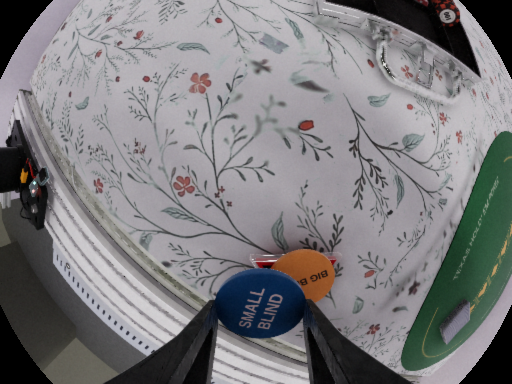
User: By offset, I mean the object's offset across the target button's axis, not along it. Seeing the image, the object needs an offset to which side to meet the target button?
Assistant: The right

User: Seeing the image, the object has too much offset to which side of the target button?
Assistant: The left

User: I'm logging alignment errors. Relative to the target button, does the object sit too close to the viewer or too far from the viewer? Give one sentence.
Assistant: It sits too close to the viewer.

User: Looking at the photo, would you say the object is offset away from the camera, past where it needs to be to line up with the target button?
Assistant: No
